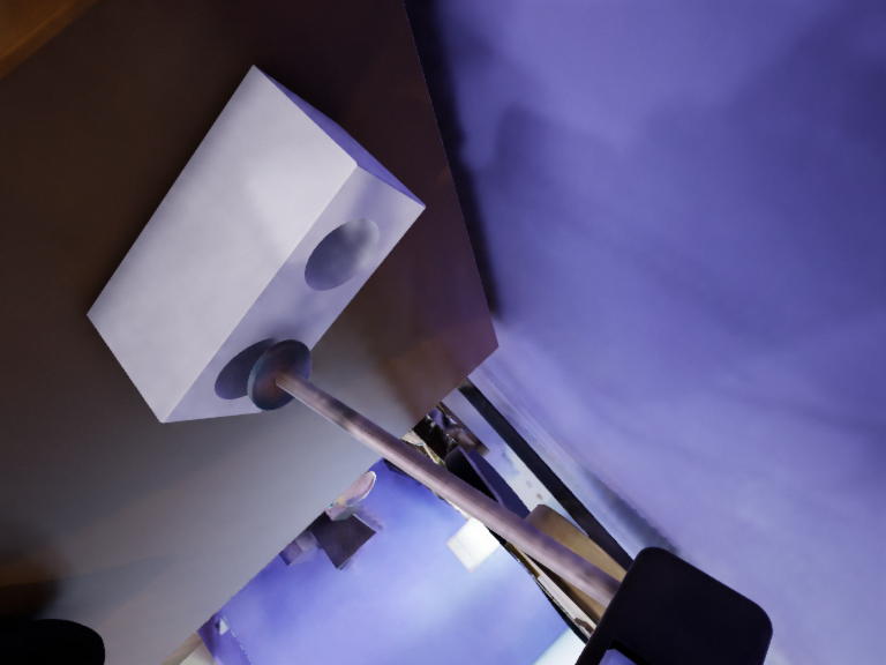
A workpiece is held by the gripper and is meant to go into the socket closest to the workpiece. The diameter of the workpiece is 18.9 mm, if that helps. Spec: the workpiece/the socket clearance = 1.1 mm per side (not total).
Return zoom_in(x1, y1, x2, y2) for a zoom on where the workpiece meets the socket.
zoom_in(160, 280, 540, 660)
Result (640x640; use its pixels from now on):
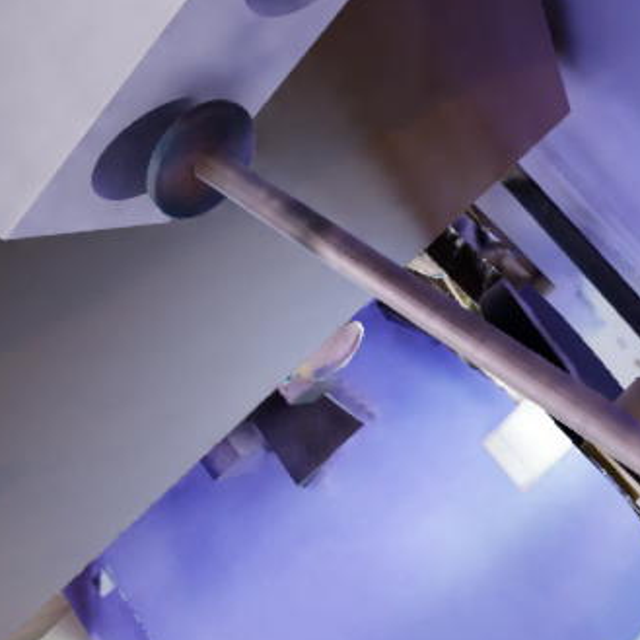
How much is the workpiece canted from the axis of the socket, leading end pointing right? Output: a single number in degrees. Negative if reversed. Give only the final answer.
-13
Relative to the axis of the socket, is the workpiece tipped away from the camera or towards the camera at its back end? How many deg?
towards, 14°
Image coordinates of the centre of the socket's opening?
[159, 149]
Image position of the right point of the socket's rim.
[219, 105]
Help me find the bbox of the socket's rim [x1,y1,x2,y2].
[91, 96, 221, 200]
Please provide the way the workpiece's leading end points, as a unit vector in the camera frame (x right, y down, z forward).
[-0.80, -0.41, 0.45]
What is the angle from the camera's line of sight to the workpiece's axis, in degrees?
51°
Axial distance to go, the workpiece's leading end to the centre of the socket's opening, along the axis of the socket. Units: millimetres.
4.4 mm
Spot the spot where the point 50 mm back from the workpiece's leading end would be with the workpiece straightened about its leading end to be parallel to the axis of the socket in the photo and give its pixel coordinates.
[417, 425]
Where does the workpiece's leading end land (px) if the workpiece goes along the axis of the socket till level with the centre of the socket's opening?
[182, 136]
